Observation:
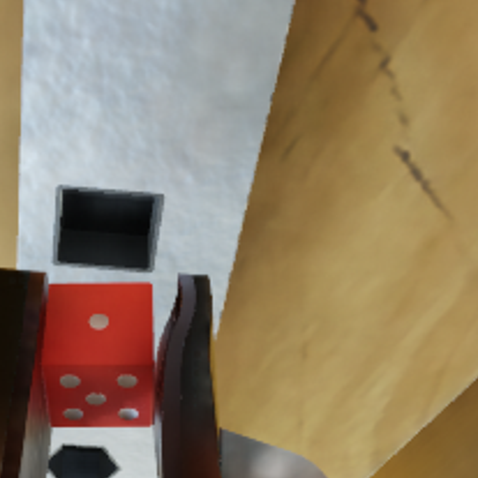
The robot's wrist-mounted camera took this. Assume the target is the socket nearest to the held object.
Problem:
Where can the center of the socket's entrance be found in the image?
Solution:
(106, 230)

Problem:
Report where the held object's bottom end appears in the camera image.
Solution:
(102, 315)

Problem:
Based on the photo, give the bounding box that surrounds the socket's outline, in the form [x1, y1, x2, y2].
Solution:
[56, 189, 159, 269]

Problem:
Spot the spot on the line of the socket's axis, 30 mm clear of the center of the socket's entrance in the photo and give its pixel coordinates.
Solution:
(99, 373)

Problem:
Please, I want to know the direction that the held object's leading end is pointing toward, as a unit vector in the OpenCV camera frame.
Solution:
[0.01, -0.72, 0.69]

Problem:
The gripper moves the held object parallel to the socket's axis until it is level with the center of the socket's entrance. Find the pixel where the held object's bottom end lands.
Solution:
(106, 215)

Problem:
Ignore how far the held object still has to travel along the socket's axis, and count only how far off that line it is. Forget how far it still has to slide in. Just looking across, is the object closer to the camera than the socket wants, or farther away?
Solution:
closer

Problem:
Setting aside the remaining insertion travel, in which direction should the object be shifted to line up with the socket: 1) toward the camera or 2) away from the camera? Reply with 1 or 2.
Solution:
2

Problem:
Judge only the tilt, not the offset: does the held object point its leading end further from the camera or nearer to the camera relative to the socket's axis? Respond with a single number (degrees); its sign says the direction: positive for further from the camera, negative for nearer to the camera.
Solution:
-4.1

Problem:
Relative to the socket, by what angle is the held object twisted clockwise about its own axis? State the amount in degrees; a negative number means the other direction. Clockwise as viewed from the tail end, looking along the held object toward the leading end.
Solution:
-6.4

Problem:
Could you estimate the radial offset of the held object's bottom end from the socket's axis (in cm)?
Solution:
0.31
